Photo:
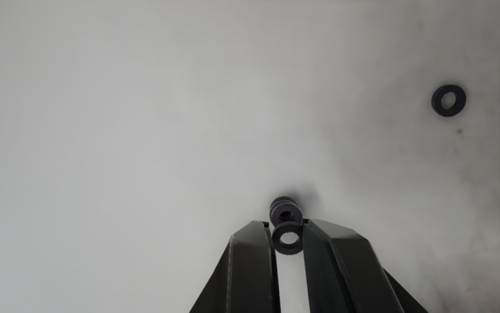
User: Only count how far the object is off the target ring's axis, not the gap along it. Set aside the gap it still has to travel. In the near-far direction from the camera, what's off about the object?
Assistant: It's too near the camera.
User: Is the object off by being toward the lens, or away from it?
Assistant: Toward the lens, 2.5 mm.
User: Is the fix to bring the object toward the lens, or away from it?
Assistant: Away from the lens, 2.5 mm.
